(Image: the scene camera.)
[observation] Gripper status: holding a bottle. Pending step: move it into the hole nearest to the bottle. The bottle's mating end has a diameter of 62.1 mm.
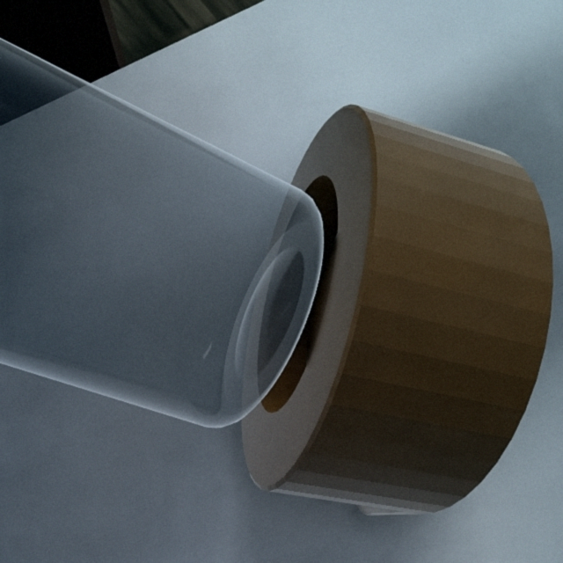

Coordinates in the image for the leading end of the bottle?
(267, 312)
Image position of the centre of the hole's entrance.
(291, 292)
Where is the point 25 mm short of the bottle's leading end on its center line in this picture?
(174, 274)
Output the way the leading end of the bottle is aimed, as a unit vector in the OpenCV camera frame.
[0.87, 0.37, 0.32]
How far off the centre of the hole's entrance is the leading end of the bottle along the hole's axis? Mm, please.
6 mm
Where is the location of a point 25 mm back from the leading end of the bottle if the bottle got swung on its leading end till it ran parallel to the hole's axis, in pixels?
(168, 290)
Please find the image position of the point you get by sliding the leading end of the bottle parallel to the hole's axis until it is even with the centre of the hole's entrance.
(291, 317)
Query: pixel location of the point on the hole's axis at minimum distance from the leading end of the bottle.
(268, 286)
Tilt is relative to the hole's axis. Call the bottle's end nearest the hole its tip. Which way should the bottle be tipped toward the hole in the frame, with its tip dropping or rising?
rising
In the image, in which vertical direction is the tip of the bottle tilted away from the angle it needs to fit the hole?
Down
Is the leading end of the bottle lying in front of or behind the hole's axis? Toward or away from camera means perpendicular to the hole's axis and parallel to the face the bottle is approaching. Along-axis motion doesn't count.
In front
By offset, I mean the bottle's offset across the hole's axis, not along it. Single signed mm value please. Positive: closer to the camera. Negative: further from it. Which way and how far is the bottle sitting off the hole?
5
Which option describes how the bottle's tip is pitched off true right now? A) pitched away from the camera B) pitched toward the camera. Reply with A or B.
A
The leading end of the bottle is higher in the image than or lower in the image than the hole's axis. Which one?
Lower
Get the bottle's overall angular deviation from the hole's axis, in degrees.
11
